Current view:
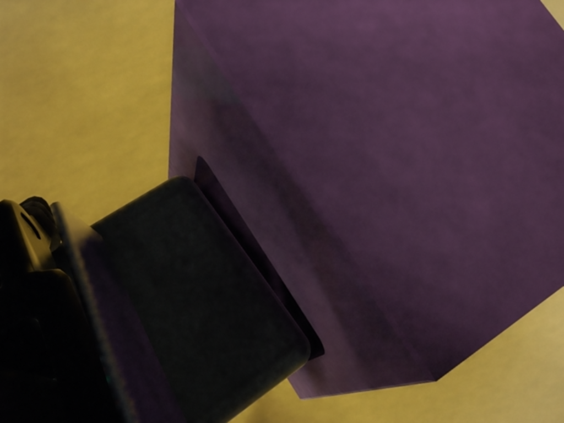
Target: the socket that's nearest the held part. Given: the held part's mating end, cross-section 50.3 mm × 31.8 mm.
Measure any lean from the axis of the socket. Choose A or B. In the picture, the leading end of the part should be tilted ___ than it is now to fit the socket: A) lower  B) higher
A
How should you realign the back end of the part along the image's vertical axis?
Tilt it up
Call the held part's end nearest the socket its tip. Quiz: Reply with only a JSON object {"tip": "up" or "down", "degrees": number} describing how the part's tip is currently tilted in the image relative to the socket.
{"tip": "up", "degrees": 3}
